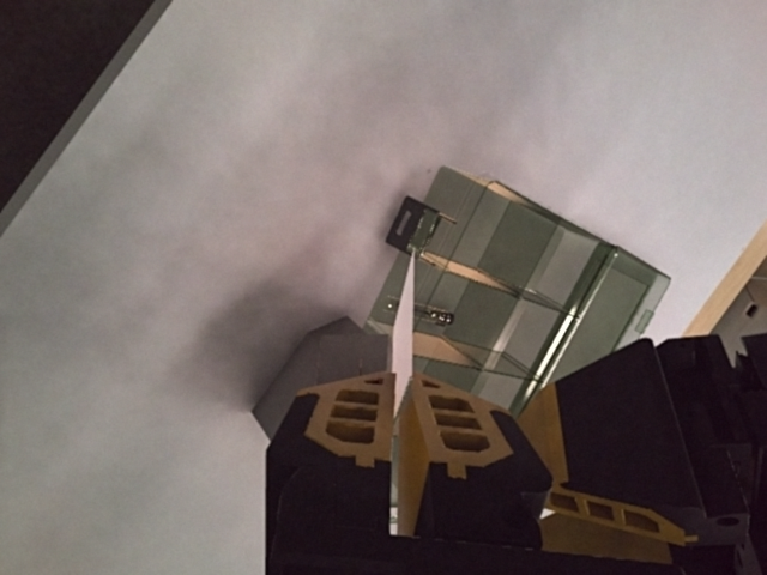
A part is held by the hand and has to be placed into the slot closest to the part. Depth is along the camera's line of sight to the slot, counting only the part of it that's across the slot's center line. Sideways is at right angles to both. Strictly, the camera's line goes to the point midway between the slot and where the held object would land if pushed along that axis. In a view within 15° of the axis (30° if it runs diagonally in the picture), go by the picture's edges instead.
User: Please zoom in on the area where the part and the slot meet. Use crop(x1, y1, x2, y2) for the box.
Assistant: crop(260, 270, 530, 540)
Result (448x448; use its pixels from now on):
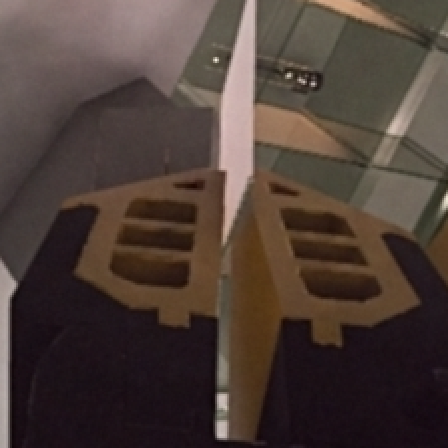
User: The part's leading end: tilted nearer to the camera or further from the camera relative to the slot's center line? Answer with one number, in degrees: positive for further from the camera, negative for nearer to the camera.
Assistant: 7
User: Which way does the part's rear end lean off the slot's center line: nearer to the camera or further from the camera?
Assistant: nearer
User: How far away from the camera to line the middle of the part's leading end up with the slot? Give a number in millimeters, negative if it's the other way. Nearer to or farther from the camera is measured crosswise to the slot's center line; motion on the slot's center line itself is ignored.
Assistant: 8
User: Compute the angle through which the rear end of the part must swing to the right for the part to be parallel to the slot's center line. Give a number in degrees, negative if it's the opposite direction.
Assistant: -10
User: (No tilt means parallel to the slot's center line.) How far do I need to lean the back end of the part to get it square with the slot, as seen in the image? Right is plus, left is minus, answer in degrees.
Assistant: -10°
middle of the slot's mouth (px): (167, 222)
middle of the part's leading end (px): (220, 182)
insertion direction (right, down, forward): [0.13, 0.50, 0.86]
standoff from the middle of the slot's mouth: 30 mm
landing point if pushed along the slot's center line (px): (234, 227)
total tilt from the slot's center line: 12°
